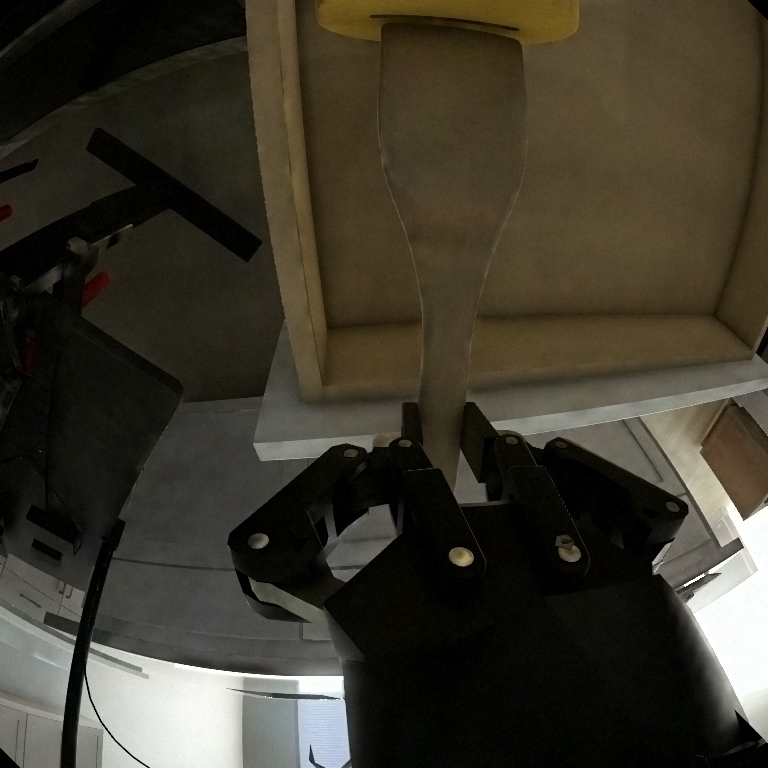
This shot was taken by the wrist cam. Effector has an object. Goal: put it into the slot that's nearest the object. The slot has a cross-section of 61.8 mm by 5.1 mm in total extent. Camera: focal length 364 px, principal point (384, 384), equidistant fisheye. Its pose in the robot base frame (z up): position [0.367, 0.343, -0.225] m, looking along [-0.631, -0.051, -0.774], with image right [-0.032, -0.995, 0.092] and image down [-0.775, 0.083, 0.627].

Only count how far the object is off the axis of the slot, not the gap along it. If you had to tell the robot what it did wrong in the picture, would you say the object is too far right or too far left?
I'd say it's too far right.

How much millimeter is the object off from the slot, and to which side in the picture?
2.3 mm to the right

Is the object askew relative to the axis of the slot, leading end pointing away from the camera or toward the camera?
Away

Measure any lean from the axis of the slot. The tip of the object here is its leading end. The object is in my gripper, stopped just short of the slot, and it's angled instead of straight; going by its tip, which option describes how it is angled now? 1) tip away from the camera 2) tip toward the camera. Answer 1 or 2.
1

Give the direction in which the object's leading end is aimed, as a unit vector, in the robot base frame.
[0.96, -0.07, -0.27]

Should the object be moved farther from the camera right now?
No

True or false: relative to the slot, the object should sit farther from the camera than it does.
False

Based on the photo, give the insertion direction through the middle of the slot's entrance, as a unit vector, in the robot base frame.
[1.00, 0.00, 0.00]

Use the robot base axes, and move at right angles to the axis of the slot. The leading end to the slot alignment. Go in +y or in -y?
+y

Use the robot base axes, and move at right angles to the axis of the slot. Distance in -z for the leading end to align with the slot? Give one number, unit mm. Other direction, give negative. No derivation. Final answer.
-6.4

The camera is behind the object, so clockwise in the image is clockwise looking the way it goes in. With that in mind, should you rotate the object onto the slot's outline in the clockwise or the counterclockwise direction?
Rotate it in the clockwise direction.

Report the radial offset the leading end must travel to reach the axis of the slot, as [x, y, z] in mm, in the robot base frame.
[0.0, 4.2, 6.4]

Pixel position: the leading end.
(453, 27)

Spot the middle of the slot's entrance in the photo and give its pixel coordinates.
(447, 19)

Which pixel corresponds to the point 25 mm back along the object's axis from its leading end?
(454, 73)

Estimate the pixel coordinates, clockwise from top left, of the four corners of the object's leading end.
(387, 20), (516, 37), (514, 39), (387, 23)

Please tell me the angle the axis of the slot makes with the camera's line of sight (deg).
72

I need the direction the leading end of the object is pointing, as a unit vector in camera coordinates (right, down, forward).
[0.01, -0.92, -0.40]

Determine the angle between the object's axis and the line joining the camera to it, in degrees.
57

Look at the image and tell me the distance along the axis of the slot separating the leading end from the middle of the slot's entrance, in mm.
1.6

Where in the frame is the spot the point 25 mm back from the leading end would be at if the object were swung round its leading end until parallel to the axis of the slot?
(454, 78)

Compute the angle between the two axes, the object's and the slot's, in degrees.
16
